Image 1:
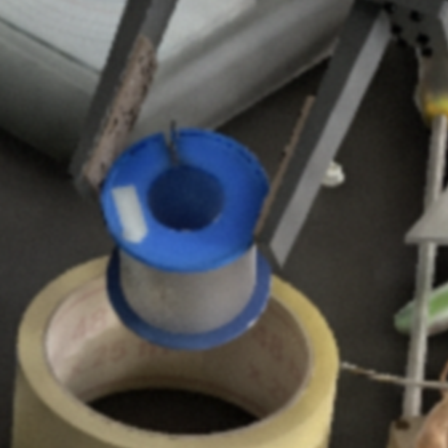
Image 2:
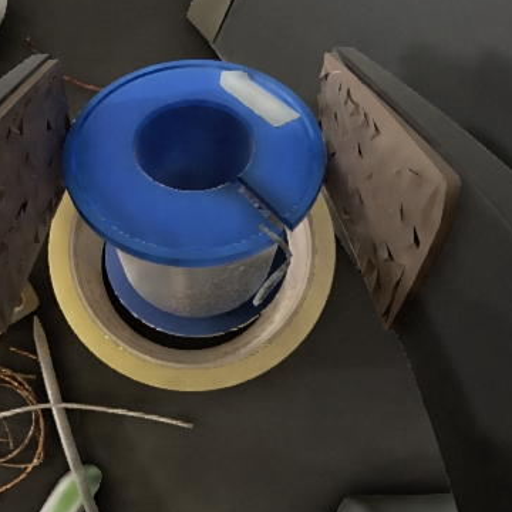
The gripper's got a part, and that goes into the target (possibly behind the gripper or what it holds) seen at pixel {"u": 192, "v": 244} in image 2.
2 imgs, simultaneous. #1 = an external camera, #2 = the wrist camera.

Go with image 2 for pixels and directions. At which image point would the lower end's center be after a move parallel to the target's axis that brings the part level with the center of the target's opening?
(195, 259)
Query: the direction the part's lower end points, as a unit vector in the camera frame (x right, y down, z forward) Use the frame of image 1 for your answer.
[0.00, 0.50, 0.86]
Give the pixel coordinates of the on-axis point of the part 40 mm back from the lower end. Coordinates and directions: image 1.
(186, 206)
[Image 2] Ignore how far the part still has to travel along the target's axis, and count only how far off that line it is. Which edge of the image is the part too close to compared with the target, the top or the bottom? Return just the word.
bottom
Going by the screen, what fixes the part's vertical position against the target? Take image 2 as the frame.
Bring it higher
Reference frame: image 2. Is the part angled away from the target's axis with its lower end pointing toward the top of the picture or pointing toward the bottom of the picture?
down
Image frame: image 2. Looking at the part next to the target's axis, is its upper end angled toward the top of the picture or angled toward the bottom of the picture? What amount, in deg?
up, 19°
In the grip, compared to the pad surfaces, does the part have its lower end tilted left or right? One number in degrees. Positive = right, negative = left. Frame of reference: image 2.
0
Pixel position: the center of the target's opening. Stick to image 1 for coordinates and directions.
(178, 349)
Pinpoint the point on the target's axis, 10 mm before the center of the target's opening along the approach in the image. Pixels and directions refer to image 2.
(193, 239)
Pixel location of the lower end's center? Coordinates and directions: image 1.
(188, 280)
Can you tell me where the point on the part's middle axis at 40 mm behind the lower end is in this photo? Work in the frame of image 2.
(194, 154)
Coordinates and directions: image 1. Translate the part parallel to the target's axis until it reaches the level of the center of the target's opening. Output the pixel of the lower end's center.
(182, 338)
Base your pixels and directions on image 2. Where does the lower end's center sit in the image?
(197, 249)
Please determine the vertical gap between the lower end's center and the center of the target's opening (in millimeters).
22.6 mm
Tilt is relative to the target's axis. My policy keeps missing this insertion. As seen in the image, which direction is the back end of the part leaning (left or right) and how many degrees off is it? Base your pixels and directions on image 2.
Left, 2 degrees
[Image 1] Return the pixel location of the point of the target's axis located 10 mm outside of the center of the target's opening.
(180, 323)
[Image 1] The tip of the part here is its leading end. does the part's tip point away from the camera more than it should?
yes
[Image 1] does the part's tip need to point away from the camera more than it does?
no
